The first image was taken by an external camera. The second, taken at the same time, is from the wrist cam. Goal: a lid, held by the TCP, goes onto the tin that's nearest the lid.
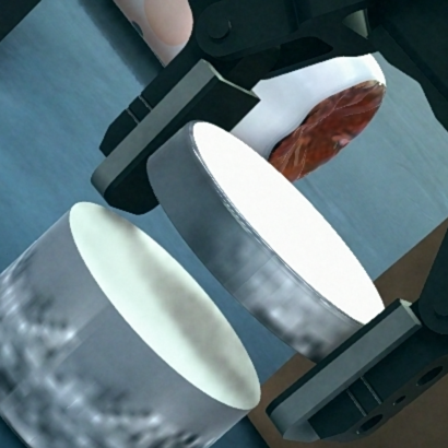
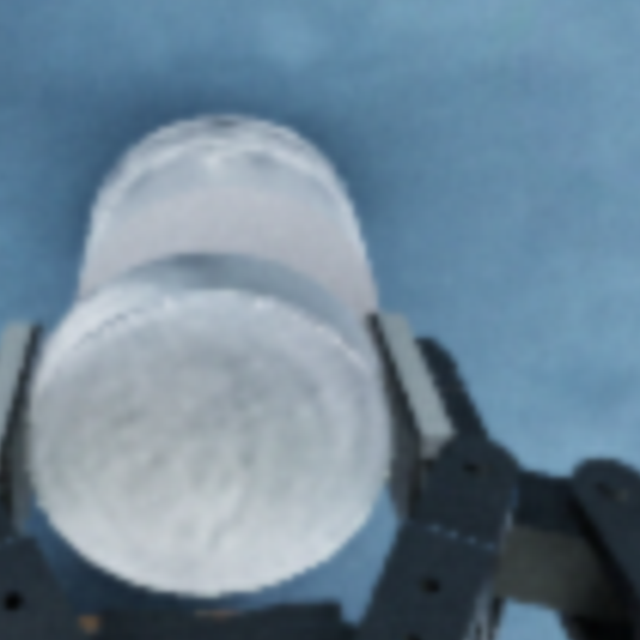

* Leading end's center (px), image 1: [249, 261]
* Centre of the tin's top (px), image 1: [166, 303]
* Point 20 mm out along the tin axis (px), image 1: [233, 243]
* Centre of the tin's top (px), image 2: [227, 324]
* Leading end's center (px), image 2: [208, 405]
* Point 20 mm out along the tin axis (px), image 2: [230, 388]
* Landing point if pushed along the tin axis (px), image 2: [206, 341]
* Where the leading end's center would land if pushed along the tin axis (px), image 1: [184, 319]
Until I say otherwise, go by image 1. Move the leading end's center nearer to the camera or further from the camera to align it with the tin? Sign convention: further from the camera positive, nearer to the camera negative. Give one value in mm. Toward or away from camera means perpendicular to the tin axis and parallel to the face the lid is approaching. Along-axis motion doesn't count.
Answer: -2.1
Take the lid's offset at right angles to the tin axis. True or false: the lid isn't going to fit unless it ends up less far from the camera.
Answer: True
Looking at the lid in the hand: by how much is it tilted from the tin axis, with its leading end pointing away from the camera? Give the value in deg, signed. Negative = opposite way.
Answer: 0
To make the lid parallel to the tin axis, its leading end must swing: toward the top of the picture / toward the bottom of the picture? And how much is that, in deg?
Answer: Up, 1 deg
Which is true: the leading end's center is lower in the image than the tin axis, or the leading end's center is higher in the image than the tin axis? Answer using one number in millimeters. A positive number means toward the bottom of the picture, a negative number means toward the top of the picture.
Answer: 5.1
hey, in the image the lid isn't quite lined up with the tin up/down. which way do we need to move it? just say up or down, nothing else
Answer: up
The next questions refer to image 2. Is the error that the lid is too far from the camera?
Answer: Yes
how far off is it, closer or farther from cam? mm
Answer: farther, 3.7 mm
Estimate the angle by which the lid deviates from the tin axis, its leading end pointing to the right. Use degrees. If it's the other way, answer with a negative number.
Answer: -1
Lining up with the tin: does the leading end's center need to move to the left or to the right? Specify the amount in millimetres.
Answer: Right, 4.0 mm
